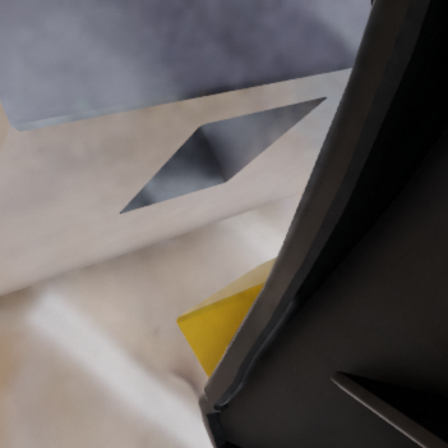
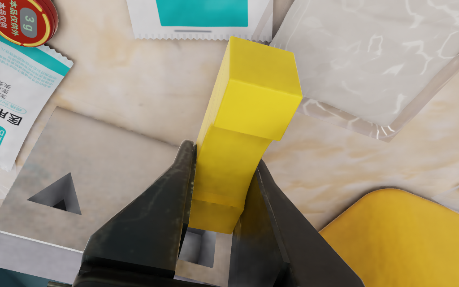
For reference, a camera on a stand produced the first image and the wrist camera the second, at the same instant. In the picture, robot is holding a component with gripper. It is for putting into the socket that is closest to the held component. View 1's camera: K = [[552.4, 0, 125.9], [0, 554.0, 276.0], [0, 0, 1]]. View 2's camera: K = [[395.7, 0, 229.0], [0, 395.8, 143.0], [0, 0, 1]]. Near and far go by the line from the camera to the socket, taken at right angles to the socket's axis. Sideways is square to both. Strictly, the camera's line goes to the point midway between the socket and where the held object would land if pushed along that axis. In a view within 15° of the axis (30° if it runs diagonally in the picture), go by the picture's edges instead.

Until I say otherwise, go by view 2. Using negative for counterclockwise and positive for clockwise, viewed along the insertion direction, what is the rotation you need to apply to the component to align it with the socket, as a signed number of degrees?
+2°
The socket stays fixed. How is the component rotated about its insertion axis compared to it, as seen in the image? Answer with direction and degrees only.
counterclockwise 2 degrees
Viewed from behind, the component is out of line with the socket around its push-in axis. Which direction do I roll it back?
Clockwise
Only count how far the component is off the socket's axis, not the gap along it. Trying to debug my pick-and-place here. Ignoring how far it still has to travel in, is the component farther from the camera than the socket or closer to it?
Farther
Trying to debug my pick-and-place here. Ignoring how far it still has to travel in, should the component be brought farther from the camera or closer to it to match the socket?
Closer
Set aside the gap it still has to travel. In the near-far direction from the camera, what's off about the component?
It's too far from the camera.
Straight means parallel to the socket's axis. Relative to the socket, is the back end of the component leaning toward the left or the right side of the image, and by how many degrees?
Toward the left side, 8 degrees
